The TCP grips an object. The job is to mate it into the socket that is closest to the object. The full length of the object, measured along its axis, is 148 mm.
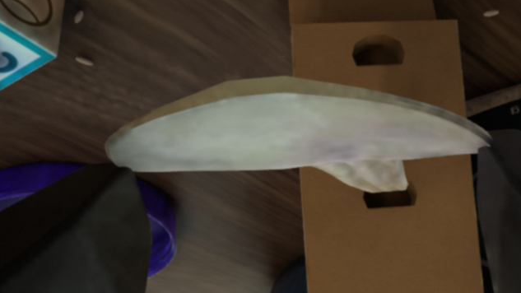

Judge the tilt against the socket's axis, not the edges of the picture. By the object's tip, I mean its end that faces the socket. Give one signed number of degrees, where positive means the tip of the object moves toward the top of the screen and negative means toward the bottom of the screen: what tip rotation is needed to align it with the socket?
-7
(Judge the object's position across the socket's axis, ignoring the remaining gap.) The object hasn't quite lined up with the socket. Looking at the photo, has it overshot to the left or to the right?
It has overshot to the left.
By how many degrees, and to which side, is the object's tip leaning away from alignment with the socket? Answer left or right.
10 degrees, right
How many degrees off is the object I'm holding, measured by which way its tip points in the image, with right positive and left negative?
10°
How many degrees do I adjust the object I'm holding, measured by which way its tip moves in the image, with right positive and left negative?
-10°
